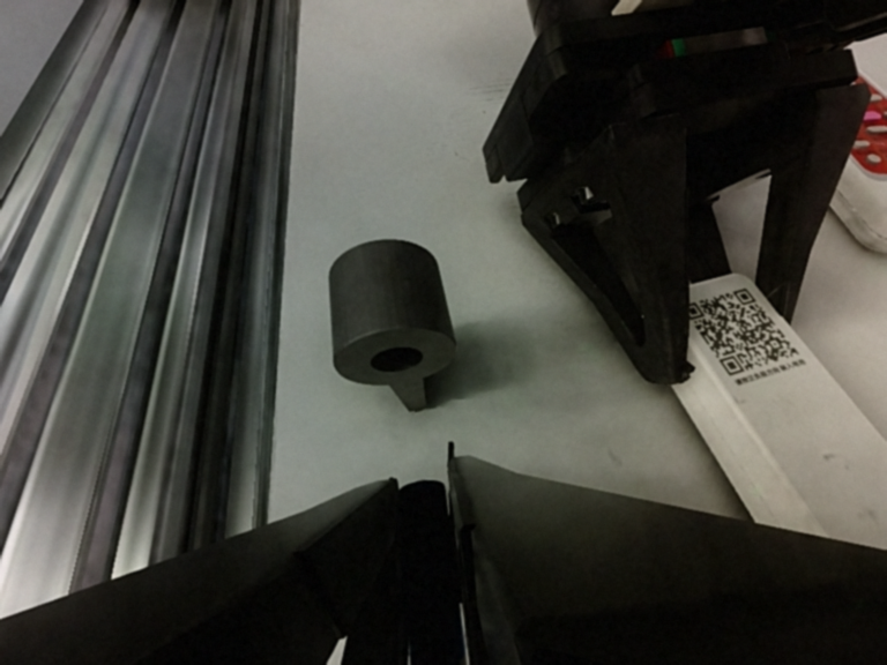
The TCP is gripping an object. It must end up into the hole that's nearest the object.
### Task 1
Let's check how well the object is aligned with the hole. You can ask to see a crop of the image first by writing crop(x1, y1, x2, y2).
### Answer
crop(240, 215, 690, 665)
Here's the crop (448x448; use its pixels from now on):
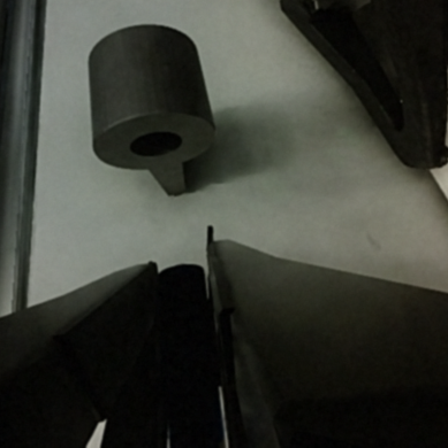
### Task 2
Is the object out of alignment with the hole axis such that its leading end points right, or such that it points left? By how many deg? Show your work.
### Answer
Leading end at [180, 265]
30 mm back along its center line: [197, 433]
If it were straight, that would be at [205, 429]
The difference has a component of 9.3 px left
At about 5.46 px/mm, that's 9.3 / 5.46 = 1.7 mm
Its back end leans asin(1.7 / 30) = 3° that way, so its leading end points right
Answer: Right, 3 deg
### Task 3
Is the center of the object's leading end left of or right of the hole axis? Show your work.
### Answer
Leading end at [180, 265], hole at [156, 144]
Gap along the axis ≈ 29.0 mm
Pushed straight in, it lands at [163, 150]
Its miss has a component of 6.0 px right
Scale that way ≈ 3.93 px/mm
Offset = 6.0 / 3.93 = 1.5 mm
Answer: Right
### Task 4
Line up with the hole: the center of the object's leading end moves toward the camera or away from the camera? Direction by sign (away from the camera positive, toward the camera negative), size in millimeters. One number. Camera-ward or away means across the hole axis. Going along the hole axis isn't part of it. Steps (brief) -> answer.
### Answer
Leading end at [180, 265], hole at [156, 144]
Gap along the axis ≈ 29.0 mm
Pushed straight in, it lands at [163, 150]
Its miss has a component of 6.9 px away from the camera
Scale that way ≈ 1.7 px/mm
Offset = 6.9 / 1.7 = 4.1 mm
Answer: -4.1
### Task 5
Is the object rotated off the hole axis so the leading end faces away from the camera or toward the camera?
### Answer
Away
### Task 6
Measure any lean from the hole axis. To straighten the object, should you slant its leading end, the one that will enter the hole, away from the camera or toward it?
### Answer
toward
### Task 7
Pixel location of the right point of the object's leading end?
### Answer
[202, 262]
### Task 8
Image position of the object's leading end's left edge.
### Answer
[158, 268]
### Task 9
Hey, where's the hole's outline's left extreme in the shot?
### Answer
[130, 148]
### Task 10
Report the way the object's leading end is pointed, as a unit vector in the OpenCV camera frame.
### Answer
[-0.13, -0.80, 0.58]
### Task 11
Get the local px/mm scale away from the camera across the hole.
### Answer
1.8
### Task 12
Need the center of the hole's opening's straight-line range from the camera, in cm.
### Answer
10.1 cm
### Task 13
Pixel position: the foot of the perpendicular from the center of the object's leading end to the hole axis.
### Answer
[173, 263]
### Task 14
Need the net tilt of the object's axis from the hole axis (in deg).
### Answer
7 deg
